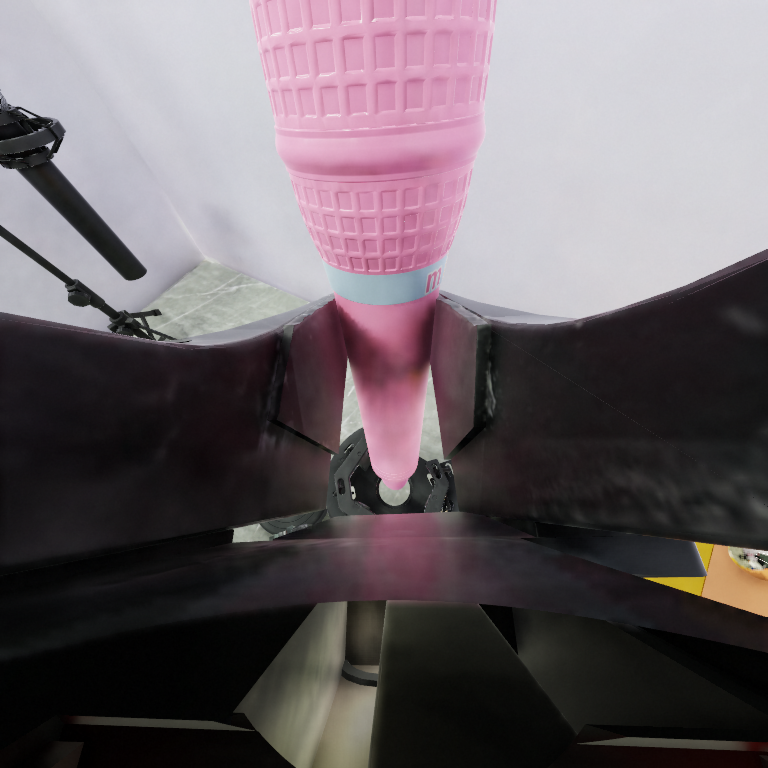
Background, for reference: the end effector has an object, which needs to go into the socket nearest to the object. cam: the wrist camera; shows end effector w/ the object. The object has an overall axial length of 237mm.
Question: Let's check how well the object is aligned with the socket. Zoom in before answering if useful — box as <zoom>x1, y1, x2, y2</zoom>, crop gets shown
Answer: <zoom>330, 430, 430, 530</zoom>
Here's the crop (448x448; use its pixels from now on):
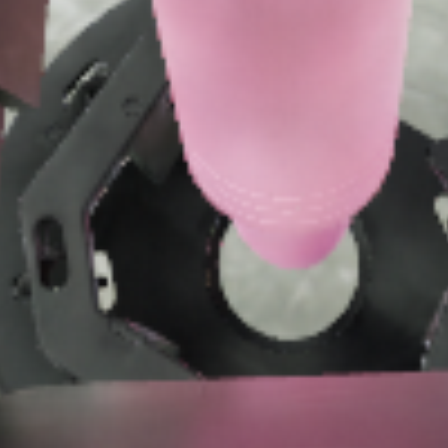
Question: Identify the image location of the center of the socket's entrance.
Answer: x=286, y=261
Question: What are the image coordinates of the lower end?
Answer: x=292, y=225
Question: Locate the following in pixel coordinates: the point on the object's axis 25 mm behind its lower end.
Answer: x=290, y=163
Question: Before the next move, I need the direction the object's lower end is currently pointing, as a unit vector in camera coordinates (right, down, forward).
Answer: [0.05, 0.66, 0.75]
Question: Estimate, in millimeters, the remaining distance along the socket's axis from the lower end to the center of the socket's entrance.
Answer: Unclear from nearly end-on: roughly 14 to 40 mm. A look from the side would help.
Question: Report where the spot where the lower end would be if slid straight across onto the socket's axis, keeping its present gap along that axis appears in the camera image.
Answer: x=282, y=241
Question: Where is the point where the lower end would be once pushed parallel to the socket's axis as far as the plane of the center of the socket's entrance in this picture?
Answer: x=295, y=246
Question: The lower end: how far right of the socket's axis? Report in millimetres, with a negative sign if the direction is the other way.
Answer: 2
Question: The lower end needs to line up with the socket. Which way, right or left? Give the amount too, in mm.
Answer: 2 mm left
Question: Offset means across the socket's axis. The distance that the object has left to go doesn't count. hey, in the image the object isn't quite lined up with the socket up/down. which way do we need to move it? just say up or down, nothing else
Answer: down
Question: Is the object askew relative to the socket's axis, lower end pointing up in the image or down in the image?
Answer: Down
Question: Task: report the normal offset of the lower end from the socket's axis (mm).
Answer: 3
